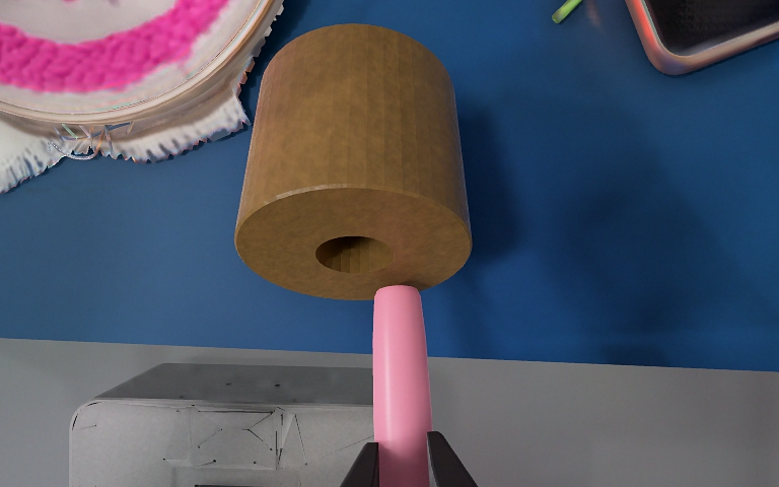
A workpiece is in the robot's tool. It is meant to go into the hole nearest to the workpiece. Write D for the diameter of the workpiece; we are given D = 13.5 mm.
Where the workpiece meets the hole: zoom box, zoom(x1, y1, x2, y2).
zoom(250, 97, 640, 487)
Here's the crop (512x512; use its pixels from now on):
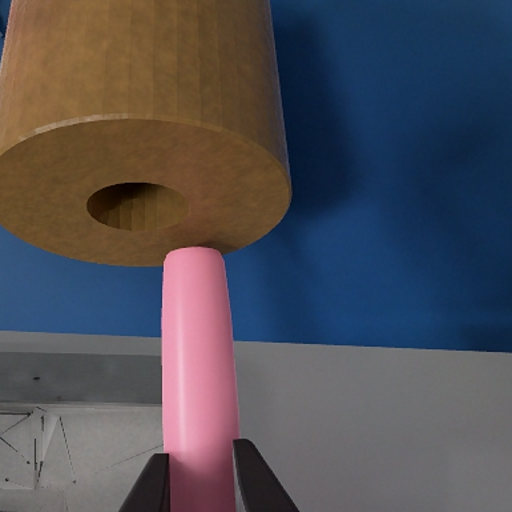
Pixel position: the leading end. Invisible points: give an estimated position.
(193, 254)
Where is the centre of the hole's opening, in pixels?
(138, 208)
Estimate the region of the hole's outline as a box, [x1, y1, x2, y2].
[86, 182, 190, 231]
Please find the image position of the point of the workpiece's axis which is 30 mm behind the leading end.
(200, 418)
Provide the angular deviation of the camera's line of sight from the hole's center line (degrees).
61.9 degrees
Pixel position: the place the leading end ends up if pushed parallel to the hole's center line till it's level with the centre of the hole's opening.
(193, 237)
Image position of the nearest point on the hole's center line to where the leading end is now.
(137, 226)
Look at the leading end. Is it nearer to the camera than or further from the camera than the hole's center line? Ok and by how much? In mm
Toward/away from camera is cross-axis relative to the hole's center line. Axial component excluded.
further, 12.4 mm
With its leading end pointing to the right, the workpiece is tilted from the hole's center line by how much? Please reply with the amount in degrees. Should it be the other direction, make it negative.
-1.5
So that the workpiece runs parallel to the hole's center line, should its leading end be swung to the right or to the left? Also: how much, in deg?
right, 1.5 degrees
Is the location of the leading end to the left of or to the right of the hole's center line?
right
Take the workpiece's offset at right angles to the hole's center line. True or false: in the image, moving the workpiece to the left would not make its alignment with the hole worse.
True
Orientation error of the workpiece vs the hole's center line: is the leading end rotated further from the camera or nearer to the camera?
nearer
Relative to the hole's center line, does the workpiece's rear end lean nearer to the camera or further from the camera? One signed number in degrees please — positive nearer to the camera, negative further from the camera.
-7.6
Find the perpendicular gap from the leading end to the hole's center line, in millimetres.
16.2 mm
